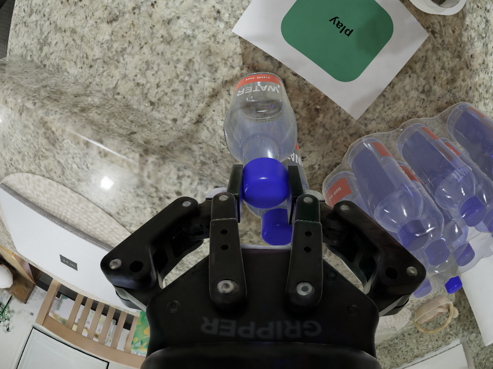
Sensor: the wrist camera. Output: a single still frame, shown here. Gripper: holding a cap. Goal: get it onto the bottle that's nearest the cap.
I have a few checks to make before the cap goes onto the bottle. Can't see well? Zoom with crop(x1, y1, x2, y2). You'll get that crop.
crop(220, 120, 320, 220)
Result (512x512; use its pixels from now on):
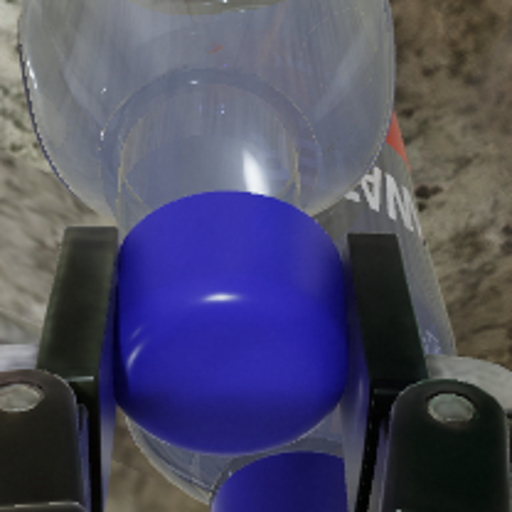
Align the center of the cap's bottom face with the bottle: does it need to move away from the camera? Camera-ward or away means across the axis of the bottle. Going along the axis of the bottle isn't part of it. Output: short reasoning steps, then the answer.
Leading end at (227, 281), bottle at (208, 218)
Gap along the axis ≈ 6.5 mm
Pushed straight on, it lands at (227, 254)
Its miss has a component of 36.2 px away from the camera
Scale that way ≈ 6.17 px/mm
Offset = 36.2 / 6.17 = 5.9 mm
=> no
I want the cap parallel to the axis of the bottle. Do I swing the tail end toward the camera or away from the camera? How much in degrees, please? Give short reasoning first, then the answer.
If it were straight, the cap would be seen about 35° from end-on
It's seen about 41° from end-on
Its tail end leans 41 - 35 = 6° away from the camera, so its leading end points toward the camera
=> toward, 6°
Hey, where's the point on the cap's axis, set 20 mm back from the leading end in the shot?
(227, 389)
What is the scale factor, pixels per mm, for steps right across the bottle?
7.4
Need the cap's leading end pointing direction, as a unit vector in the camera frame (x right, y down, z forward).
[0.05, -0.69, 0.73]
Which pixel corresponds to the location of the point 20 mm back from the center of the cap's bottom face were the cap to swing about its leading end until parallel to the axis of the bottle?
(229, 376)
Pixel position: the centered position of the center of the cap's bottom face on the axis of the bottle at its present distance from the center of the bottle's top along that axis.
(208, 244)
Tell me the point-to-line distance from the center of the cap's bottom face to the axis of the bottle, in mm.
6.4 mm
